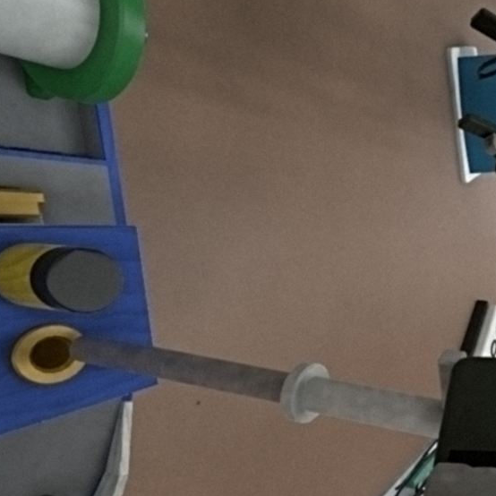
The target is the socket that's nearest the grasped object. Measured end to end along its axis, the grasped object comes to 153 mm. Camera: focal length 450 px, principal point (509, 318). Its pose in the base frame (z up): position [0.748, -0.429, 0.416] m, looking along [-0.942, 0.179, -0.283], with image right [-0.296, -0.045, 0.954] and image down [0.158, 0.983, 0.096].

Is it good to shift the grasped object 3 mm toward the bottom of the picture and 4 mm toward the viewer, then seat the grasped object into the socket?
No. Tilt the grasped object's rear end 5° toward the viewer, pivoting on its leading end. Then make that move, and slide it straight in.
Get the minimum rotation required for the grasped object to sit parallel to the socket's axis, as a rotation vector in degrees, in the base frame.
[3, 4, 0]
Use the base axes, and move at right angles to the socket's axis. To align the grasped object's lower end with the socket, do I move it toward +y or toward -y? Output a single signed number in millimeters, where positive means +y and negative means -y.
1
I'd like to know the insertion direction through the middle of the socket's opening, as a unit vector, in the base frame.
[0.00, 0.00, -1.00]
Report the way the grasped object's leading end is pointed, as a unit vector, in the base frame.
[0.07, -0.06, -1.00]
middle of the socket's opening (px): (54, 354)
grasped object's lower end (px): (80, 347)
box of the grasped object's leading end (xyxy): [65, 334, 95, 359]
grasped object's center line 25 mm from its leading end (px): (150, 361)
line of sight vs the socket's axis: 29°
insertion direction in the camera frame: [-0.95, -0.10, 0.28]
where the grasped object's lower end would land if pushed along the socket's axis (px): (75, 346)
